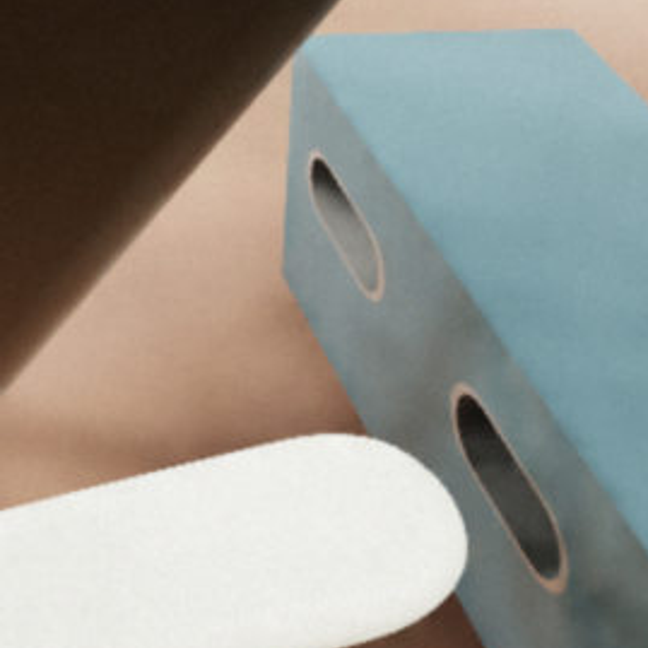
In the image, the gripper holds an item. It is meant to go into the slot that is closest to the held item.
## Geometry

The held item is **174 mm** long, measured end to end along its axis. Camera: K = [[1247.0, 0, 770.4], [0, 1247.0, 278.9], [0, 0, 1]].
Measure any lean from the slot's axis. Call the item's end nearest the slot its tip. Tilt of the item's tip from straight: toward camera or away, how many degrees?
Away, 5.7°
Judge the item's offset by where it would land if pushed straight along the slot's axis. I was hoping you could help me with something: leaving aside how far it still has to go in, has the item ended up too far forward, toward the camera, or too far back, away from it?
forward
